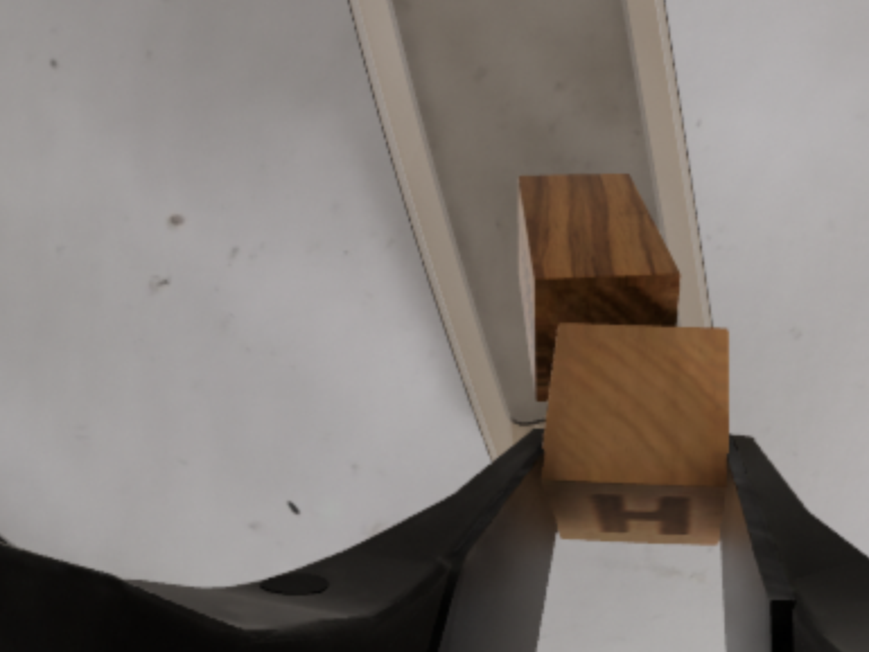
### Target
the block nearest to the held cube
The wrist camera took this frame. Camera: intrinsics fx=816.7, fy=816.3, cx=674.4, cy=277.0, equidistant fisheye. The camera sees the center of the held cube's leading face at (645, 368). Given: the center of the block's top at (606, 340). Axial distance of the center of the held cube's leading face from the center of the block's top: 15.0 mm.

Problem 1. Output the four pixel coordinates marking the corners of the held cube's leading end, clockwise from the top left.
(557, 321), (729, 326), (720, 407), (574, 402)
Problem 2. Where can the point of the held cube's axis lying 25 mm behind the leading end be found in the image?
(637, 492)
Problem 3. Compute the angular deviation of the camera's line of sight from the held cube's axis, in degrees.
59 degrees
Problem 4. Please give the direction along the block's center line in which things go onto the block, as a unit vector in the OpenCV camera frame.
[-0.22, -0.45, 0.86]
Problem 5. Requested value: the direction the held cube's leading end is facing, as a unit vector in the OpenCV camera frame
[0.03, -0.80, 0.60]
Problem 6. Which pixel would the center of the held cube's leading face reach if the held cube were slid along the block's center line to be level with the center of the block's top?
(630, 327)
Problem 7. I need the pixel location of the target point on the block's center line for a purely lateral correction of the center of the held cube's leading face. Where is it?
(618, 381)
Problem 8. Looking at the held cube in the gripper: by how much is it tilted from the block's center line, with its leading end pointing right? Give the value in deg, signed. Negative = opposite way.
19
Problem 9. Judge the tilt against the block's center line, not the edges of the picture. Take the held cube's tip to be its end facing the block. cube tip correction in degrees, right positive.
-19
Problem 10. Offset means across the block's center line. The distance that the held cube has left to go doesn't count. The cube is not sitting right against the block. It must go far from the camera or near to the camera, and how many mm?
Far from the camera, by 1.2 mm.
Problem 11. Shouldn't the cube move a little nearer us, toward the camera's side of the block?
No
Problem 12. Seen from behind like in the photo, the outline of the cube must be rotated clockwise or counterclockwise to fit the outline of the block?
clockwise
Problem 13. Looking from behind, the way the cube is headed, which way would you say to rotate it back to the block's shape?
Clockwise.
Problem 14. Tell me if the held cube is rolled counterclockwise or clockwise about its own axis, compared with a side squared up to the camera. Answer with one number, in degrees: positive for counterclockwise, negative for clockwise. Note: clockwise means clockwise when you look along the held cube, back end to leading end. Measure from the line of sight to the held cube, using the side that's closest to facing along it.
3
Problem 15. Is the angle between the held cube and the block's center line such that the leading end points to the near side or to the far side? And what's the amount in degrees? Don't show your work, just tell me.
Near side, 23 degrees
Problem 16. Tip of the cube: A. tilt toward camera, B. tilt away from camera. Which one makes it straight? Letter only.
B
